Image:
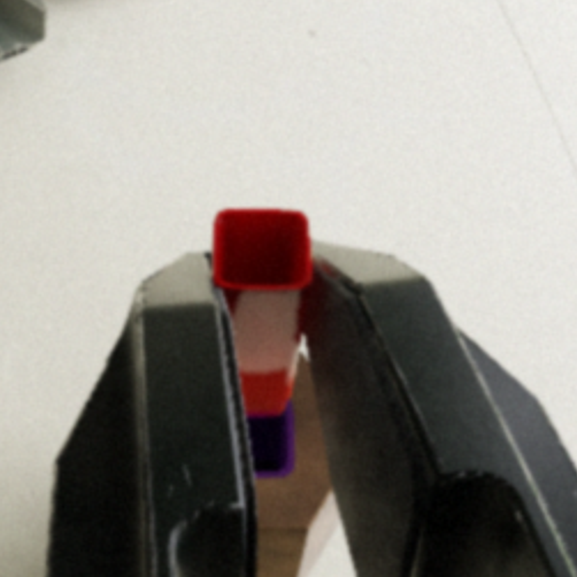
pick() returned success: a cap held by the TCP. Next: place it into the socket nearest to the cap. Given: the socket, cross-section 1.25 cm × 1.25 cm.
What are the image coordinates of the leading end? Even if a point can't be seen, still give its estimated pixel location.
x=249, y=387
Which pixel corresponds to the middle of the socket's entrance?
x=246, y=435
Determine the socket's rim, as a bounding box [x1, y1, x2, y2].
[204, 400, 288, 471]
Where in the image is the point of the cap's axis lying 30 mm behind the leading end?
x=259, y=272
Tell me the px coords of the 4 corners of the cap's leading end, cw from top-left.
x=215, y=355, x=284, y=356, x=285, y=420, x=213, y=418
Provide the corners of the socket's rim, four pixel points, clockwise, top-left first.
x=206, y=400, x=286, y=400, x=288, y=471, x=204, y=471
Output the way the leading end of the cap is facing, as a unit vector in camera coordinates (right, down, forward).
[0.10, 0.64, 0.76]
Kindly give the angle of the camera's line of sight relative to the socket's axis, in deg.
28°
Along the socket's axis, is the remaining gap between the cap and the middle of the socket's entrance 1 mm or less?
No
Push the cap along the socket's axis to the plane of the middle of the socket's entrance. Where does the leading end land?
x=248, y=425
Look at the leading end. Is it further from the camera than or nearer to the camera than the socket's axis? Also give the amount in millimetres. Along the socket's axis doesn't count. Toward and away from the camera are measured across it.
Further, 2 mm
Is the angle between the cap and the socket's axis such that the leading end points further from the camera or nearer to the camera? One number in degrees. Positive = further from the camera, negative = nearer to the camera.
+6
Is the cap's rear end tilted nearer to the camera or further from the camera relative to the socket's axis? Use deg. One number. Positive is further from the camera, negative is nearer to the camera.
-6
